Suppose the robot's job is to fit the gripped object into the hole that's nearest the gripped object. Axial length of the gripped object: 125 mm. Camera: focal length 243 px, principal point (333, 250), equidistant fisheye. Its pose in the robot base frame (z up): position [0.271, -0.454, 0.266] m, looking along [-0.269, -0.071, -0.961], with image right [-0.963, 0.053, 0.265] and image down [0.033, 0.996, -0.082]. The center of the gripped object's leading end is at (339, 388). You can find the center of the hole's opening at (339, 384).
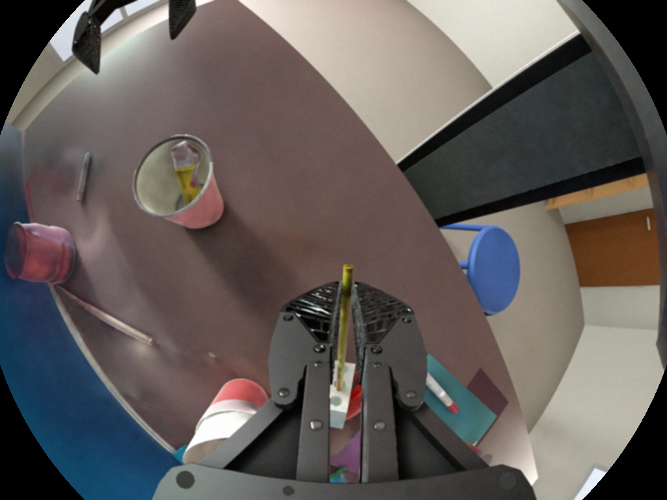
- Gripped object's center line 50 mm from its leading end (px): (342, 352)
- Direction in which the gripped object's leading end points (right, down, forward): [-0.03, 0.93, 0.37]
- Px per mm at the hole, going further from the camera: 0.8
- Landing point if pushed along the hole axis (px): (339, 389)
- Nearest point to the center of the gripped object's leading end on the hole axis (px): (339, 383)
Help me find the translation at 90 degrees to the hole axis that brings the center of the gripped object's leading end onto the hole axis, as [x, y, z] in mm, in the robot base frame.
[-2.4, -2.6, -5.5]
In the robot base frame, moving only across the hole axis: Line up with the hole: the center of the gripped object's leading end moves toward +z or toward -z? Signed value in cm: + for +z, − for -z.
-0.55
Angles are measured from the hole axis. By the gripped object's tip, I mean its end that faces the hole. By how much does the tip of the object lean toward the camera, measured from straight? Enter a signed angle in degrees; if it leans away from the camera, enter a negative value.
-2°
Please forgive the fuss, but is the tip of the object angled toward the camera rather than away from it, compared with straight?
No
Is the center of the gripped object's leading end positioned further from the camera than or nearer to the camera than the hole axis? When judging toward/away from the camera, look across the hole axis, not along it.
Nearer
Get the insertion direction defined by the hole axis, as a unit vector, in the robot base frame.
[0.03, 0.90, -0.43]
